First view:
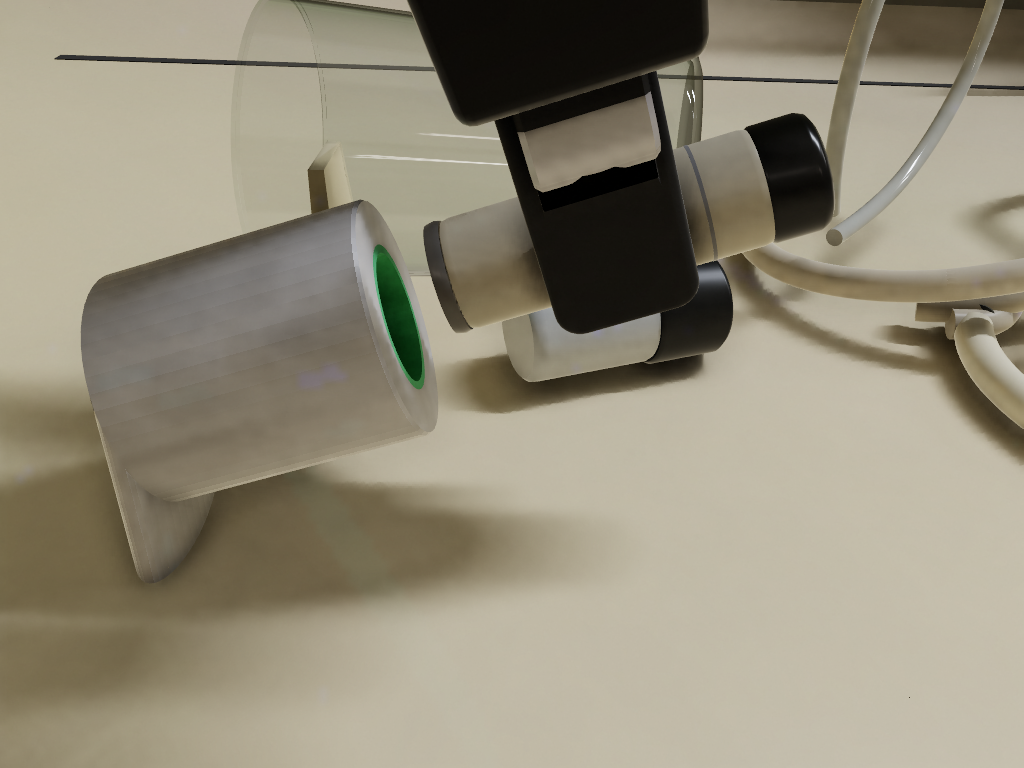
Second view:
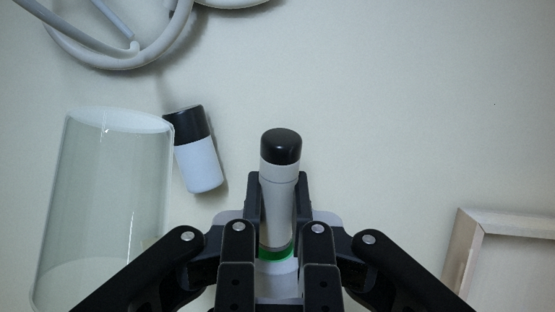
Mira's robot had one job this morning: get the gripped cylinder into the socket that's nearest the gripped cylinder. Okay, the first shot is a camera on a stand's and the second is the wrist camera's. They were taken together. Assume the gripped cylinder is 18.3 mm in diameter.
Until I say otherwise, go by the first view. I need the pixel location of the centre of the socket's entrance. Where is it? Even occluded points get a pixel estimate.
[400, 317]
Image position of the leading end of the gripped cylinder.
[441, 279]
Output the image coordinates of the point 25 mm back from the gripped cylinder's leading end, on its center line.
[593, 235]
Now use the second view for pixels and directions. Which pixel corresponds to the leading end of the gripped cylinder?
[273, 239]
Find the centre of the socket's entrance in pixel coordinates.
[272, 245]
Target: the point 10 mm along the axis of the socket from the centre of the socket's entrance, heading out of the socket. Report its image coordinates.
[273, 231]
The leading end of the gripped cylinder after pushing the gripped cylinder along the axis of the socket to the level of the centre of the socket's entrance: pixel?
[272, 251]
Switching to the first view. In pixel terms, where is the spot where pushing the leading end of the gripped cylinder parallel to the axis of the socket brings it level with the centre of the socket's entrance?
[390, 294]
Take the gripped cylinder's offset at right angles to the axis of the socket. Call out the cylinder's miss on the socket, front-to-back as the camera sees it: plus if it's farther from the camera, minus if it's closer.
-2.1 mm
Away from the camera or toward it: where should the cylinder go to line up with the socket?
Away from it
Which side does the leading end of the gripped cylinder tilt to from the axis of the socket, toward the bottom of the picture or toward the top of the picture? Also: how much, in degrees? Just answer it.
1 deg down
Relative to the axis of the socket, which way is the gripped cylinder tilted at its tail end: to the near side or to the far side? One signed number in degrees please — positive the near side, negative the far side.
1
